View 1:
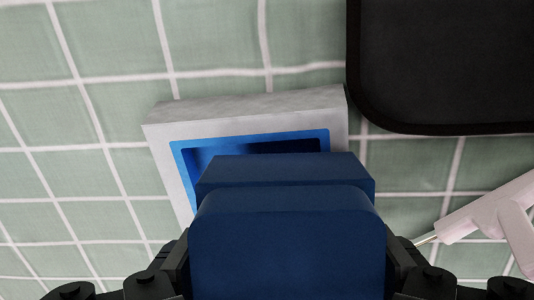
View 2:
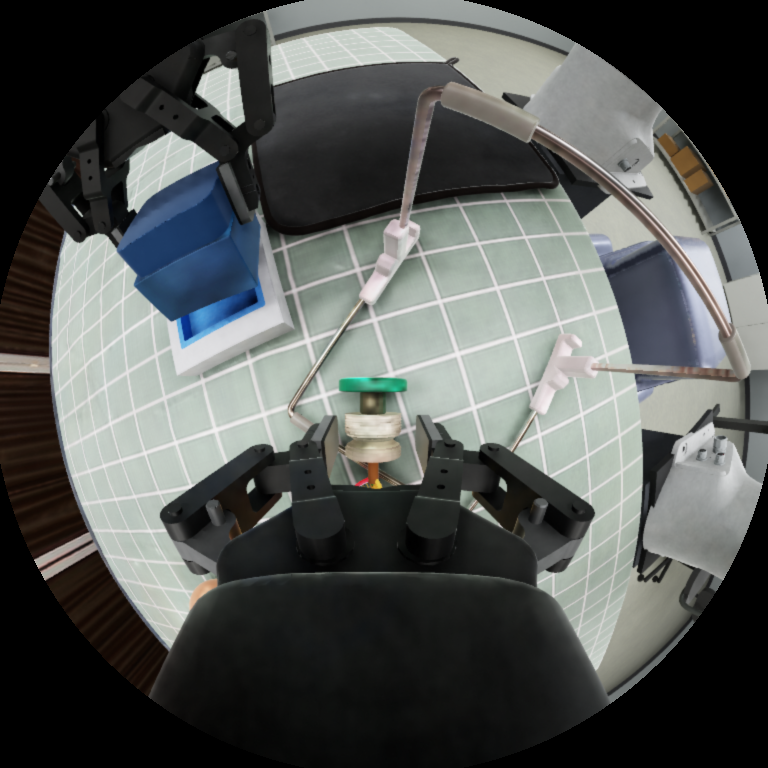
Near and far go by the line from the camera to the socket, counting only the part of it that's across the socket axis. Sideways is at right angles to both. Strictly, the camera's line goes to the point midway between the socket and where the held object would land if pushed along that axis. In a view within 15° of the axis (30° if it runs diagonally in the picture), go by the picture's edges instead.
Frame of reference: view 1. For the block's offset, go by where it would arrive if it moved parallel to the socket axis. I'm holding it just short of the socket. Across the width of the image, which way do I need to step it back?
To the left.
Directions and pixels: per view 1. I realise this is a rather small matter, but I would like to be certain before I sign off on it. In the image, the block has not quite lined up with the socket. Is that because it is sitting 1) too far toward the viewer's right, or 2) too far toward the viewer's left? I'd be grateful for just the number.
1
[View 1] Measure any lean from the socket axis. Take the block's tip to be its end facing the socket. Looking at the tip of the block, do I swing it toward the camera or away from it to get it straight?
Toward
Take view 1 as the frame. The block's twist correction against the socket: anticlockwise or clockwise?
The twist correction is anticlockwise.
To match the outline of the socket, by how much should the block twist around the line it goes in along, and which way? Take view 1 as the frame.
Anticlockwise, 5°.
